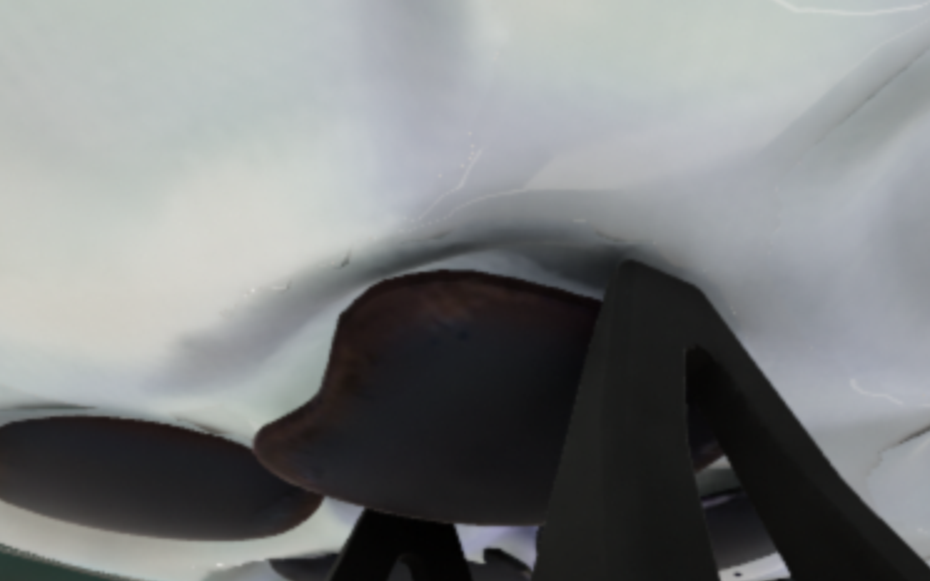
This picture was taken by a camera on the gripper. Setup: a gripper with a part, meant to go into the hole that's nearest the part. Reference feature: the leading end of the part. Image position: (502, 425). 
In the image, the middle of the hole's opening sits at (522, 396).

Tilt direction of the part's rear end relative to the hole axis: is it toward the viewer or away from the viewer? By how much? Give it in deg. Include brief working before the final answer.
If it were straight, the part would be seen about 63° from end-on
It's seen about 63° from end-on
Its rear end leans 63 - 63 = 0°
=> 0°

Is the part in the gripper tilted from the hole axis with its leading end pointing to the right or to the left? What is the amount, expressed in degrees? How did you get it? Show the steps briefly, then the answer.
Leading end at (502, 425)
10 mm back along its center line: (504, 481)
If it were straight, that would be at (502, 481)
The difference has a component of 1.6 px to the right
At about 6.13 px/mm, that's 1.6 / 6.13 = 0.3 mm
Its rear end leans asin(0.3 / 10) = 2° that way, so its leading end points to the left
=> 2° left

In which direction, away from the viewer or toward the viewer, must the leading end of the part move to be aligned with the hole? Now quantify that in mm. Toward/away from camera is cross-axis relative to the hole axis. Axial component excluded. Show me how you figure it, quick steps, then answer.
Leading end at (502, 425), hole at (522, 396)
Gap along the axis ≈ 10.7 mm
Pushed straight in, it lands at (502, 372)
Its miss has a component of 24.2 px toward the viewer
Scale that way ≈ 2.71 px/mm
Offset = 24.2 / 2.71 = 8.9 mm
=> 8.9 mm away

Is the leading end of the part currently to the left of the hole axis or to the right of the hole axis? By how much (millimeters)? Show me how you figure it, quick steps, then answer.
Leading end at (502, 425), hole at (522, 396)
Gap along the axis ≈ 10.7 mm
Pushed straight in, it lands at (502, 372)
Its miss has a component of 19.6 px to the left
Scale that way ≈ 5.41 px/mm
Offset = 19.6 / 5.41 = 3.6 mm
=> 3.6 mm left

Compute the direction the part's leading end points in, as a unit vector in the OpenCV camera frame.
[-0.05, -0.82, 0.57]
